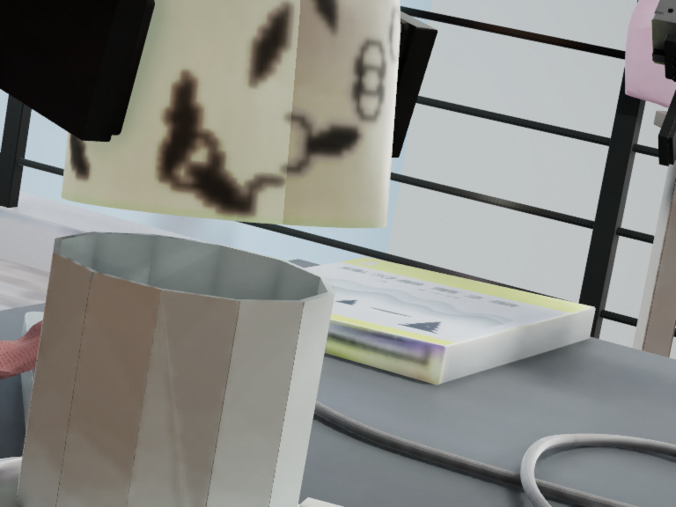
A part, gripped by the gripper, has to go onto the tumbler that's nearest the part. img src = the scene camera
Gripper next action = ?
Swing the part's top 4 deg to the right and 7 deg nearer to the camera, pivoting on its leading end. Shift the part 4 mm to the left and 3 mm further from the camera. Then slide it straight on.
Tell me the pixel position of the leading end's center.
(224, 211)
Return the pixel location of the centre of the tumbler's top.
(193, 265)
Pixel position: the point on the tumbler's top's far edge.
(198, 240)
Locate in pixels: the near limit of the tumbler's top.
(188, 294)
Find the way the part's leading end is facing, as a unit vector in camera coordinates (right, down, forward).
[-0.09, 0.99, 0.07]
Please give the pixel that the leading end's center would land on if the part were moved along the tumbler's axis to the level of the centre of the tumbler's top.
(214, 271)
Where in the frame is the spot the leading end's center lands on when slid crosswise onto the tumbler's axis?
(203, 205)
